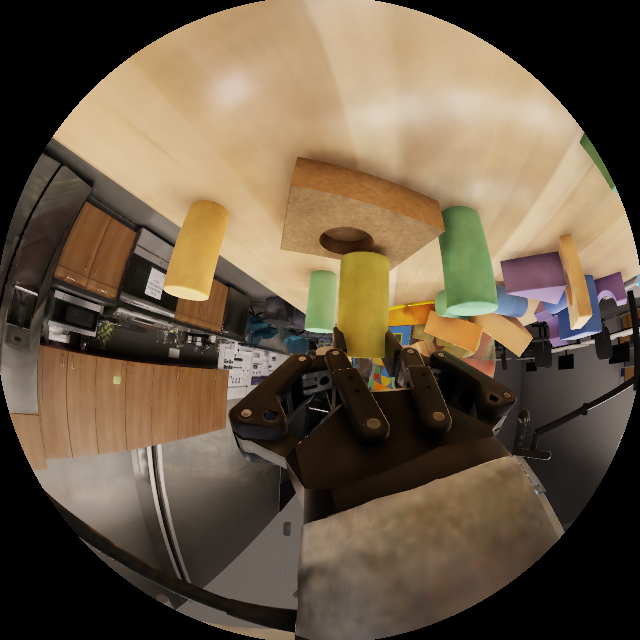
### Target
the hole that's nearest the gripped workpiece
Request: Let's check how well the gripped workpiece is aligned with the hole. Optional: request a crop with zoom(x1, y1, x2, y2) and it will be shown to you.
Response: zoom(260, 190, 450, 380)
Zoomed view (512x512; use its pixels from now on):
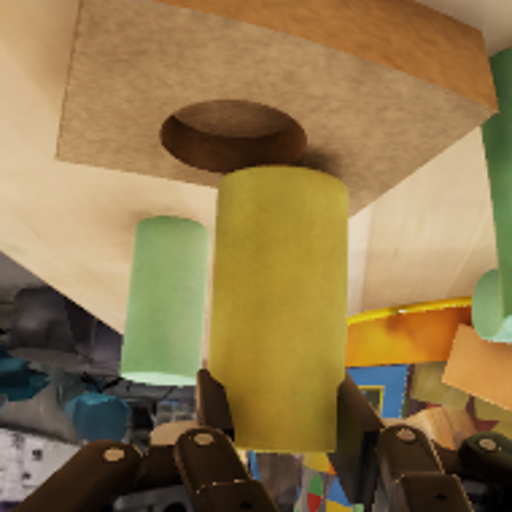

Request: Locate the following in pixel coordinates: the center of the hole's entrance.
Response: [233, 141]

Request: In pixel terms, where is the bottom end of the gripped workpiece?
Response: [283, 187]

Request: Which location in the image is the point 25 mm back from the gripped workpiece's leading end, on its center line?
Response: [280, 271]

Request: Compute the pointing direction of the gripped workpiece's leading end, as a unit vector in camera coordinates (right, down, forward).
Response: [0.07, -1.00, 0.06]

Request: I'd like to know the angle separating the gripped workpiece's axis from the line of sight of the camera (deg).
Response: 71

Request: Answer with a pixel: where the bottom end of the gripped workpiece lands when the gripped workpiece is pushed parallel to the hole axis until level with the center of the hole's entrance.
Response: [283, 173]

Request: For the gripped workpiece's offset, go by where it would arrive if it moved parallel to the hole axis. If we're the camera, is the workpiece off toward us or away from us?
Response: away from us

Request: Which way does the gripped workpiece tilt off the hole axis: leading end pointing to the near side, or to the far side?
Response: Near side

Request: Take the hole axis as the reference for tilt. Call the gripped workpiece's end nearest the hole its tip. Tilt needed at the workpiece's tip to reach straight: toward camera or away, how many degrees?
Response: Away, 8°
